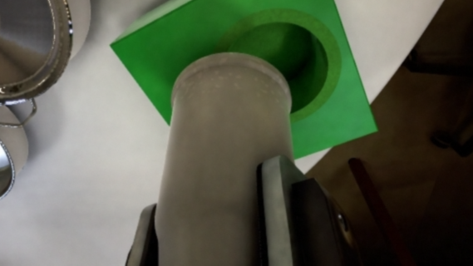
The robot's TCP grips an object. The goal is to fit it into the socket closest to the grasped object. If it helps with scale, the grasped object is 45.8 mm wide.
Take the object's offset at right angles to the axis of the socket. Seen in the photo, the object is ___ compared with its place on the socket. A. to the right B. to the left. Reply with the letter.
B
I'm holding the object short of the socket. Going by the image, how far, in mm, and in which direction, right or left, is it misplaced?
19.3 mm, left
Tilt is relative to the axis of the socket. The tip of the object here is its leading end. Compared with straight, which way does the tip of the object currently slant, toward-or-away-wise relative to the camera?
Toward the camera
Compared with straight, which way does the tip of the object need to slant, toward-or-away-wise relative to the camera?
Away from the camera
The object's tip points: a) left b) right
b
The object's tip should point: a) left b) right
a
